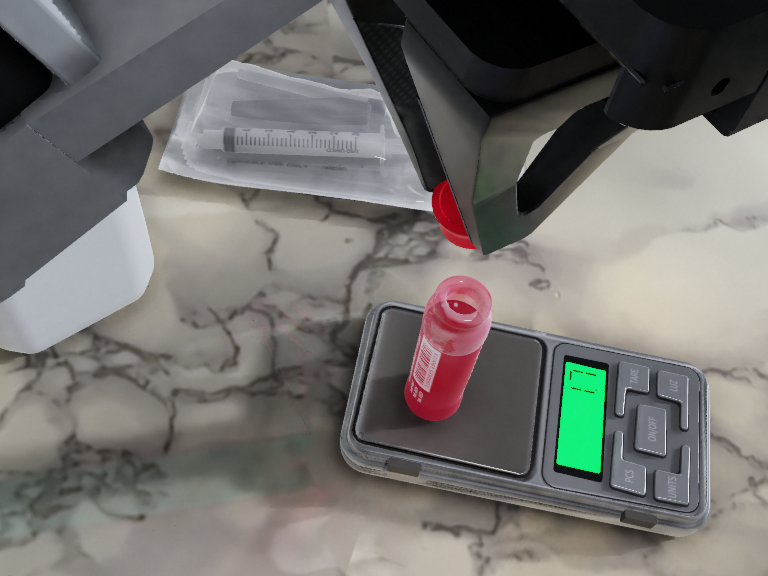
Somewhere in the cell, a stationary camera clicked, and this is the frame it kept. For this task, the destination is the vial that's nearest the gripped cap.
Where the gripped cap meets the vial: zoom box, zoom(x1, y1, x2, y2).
zoom(380, 140, 590, 350)
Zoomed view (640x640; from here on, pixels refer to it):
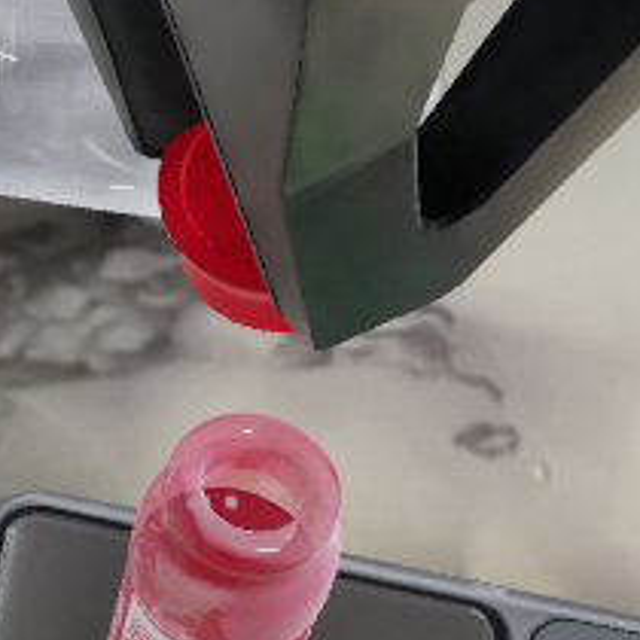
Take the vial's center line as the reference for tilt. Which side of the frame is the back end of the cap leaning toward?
Left
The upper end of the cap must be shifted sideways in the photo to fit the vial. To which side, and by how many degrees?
Right, 9°
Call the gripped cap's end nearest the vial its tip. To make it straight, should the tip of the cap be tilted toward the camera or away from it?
The tip should be tilted 10° toward the camera.
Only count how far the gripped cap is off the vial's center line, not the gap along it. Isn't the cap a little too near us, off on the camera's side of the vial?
Yes
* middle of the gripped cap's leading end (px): (285, 241)
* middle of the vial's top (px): (255, 482)
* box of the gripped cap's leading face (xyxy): [179, 151, 392, 334]
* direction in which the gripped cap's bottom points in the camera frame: [0.12, 0.43, 0.90]
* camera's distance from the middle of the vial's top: 22.5 cm
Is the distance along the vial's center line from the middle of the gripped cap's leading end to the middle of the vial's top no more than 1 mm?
no
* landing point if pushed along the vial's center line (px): (213, 484)
